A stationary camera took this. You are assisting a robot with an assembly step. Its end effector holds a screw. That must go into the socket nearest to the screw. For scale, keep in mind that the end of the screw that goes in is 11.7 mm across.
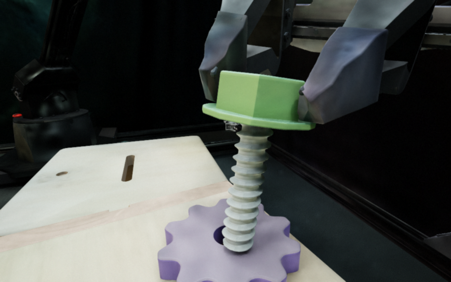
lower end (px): [237, 244]
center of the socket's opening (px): [229, 234]
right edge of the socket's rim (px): [244, 234]
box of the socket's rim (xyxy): [213, 224, 244, 245]
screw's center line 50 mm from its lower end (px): [260, 104]
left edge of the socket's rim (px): [213, 234]
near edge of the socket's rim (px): [228, 245]
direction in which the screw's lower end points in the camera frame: [-0.13, 0.96, 0.23]
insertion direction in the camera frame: [0.02, 0.95, 0.31]
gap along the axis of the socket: 1.3 mm
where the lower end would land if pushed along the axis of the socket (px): [237, 246]
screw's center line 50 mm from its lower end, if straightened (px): [236, 104]

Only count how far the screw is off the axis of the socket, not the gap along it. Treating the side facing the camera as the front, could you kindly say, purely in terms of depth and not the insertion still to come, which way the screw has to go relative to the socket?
Toward the back

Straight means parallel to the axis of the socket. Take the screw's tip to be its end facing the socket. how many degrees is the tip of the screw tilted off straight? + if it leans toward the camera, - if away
+5°

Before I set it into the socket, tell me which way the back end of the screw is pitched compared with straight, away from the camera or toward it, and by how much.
Away from the camera by 5°

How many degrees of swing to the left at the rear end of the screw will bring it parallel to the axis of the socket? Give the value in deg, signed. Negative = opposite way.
9

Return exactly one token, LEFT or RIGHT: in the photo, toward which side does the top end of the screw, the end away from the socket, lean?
RIGHT
